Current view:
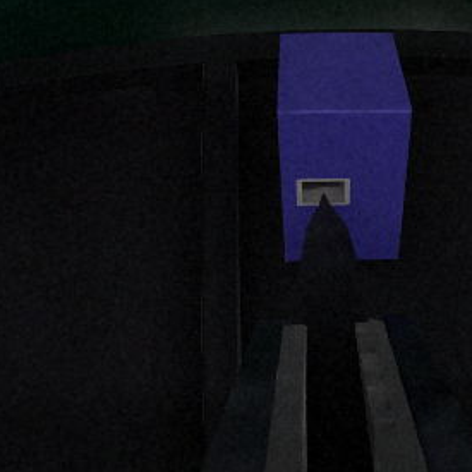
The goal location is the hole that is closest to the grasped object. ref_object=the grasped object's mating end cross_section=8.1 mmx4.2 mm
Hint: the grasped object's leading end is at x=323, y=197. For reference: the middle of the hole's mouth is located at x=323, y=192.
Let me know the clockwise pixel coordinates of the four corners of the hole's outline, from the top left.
x=301, y=181, x=344, y=181, x=344, y=202, x=302, y=203
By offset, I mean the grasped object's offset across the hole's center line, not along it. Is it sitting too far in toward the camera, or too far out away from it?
Too far in toward the camera
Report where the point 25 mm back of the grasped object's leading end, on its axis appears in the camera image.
x=324, y=224
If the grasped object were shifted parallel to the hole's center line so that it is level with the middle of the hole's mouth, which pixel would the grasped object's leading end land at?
x=323, y=183
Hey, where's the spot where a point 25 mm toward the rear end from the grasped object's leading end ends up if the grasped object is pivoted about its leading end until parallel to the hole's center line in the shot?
x=327, y=267
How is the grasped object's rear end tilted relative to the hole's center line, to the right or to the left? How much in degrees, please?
0°
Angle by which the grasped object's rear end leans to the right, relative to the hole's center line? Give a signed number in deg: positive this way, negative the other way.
0
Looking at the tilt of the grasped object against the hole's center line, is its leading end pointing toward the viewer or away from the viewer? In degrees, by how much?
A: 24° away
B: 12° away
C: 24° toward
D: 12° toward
A
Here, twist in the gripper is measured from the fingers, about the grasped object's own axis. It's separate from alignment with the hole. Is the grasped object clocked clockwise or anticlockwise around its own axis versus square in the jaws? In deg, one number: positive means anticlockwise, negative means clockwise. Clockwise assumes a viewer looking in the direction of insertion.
-1
